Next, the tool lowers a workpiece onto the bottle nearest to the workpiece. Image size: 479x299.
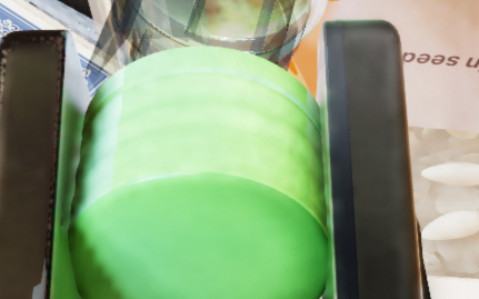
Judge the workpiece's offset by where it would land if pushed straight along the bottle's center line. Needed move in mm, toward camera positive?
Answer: 2.4 mm
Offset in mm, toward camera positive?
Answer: -2.4 mm
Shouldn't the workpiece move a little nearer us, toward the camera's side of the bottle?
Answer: Yes
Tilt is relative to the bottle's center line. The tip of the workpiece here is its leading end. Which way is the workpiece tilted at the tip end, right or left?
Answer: Left
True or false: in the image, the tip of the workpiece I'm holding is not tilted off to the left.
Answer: False
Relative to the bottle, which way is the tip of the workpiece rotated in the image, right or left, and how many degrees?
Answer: Left, 9 degrees
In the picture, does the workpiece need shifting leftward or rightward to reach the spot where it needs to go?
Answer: It needs shifting leftward.
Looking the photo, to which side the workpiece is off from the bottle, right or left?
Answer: Right
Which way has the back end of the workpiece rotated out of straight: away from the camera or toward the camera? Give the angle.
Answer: Toward the camera, 10°
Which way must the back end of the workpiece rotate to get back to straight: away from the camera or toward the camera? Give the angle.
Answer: Away from the camera, 10°
